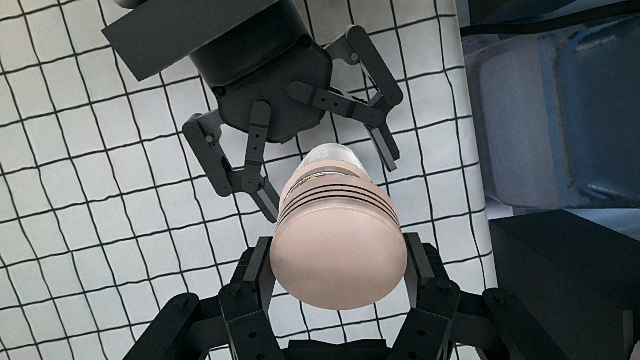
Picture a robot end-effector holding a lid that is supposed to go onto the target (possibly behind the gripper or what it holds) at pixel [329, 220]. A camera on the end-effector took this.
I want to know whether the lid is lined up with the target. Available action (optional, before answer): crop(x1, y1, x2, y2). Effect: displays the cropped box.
crop(260, 160, 450, 350)
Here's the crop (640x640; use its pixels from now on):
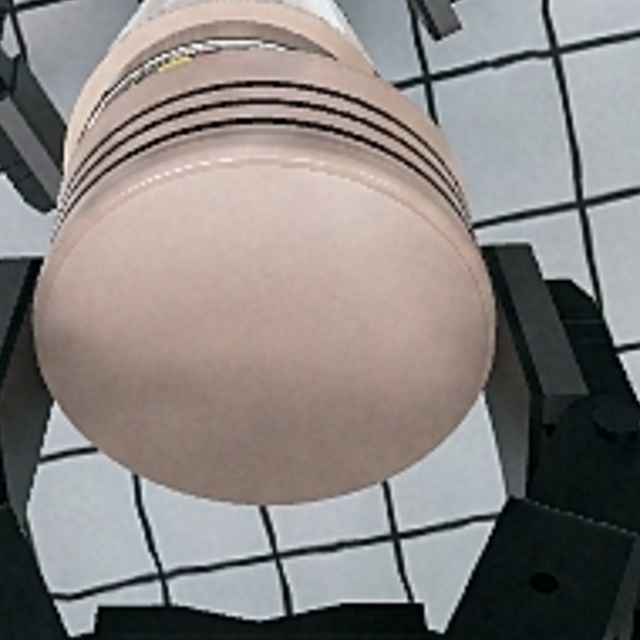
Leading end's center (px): [262, 228]
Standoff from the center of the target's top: 13.1 mm

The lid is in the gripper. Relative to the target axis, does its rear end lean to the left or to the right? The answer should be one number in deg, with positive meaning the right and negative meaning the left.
0

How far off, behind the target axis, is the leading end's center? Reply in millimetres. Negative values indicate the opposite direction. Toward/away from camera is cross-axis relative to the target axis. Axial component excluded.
0.3
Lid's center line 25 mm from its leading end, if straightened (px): [264, 283]
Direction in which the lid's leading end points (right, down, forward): [0.04, -0.49, 0.87]

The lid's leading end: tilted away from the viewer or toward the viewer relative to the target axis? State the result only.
Toward

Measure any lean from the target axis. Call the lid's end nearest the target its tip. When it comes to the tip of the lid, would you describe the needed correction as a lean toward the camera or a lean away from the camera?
Away
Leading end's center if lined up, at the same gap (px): [232, 226]
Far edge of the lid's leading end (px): [259, 382]
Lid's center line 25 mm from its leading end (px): [262, 338]
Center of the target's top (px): [233, 202]
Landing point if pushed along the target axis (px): [261, 204]
